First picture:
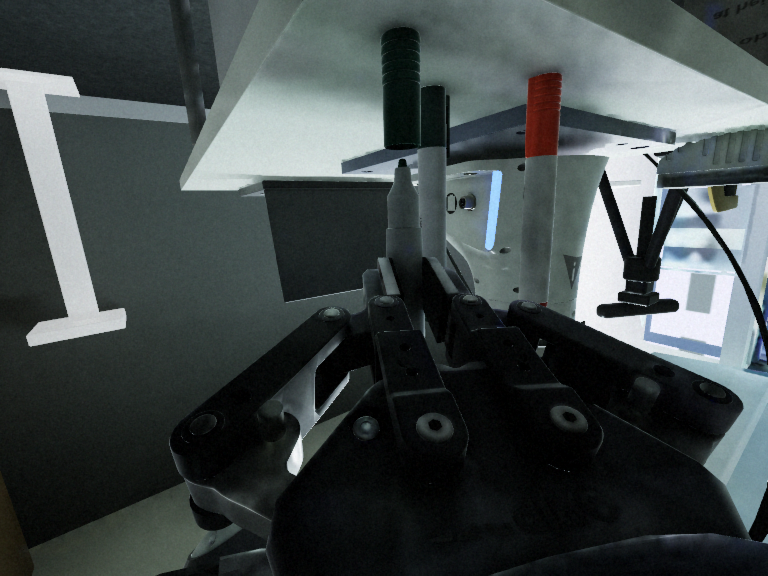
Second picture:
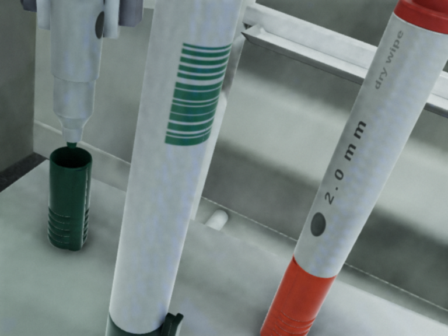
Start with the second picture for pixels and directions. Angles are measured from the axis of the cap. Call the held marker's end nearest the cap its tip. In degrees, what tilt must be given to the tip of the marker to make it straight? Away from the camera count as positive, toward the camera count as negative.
+4°
